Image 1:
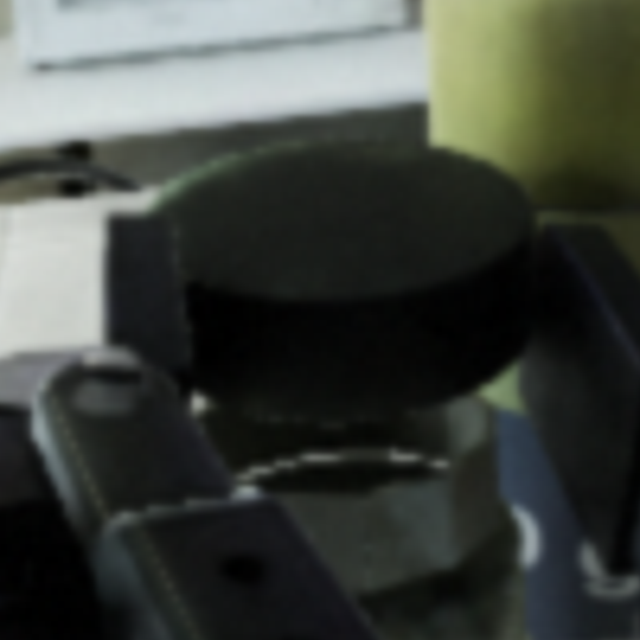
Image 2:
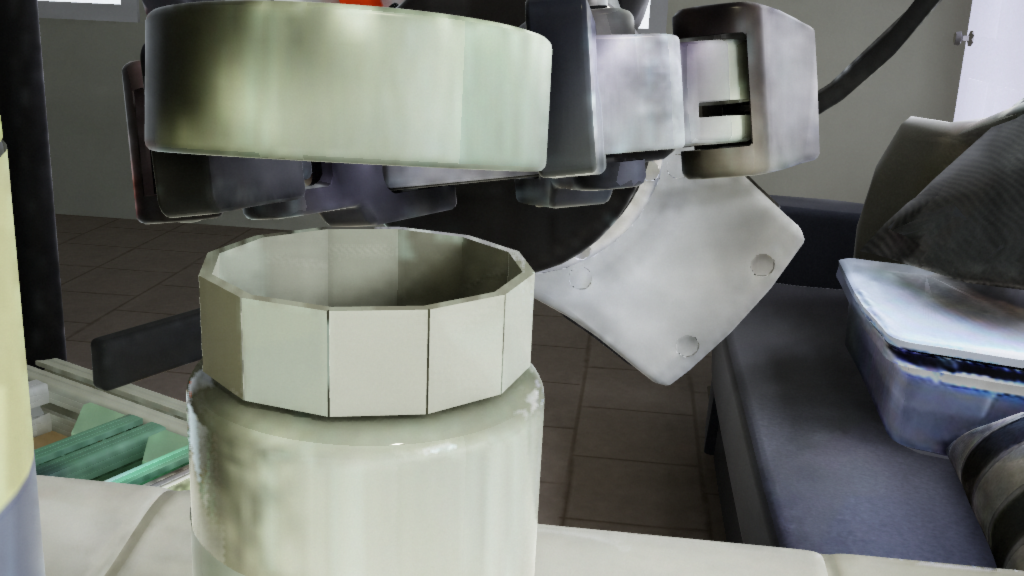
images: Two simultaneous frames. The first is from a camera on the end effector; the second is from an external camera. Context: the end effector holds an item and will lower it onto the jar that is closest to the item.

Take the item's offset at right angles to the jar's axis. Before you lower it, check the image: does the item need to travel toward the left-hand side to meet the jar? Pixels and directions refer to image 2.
No
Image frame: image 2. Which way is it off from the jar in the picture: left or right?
Left
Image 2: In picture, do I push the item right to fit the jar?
Yes
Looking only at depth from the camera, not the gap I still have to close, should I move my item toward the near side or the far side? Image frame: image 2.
Toward the far side.
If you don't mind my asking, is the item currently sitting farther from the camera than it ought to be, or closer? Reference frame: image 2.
closer
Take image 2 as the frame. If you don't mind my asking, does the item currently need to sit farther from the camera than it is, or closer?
farther
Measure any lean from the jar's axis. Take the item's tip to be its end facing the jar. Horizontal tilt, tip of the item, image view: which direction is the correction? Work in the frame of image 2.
Right
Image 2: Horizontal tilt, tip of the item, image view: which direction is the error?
Left
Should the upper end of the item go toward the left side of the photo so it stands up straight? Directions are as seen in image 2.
Yes
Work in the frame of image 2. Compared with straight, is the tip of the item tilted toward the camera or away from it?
The tip is tilted 9° toward the camera.
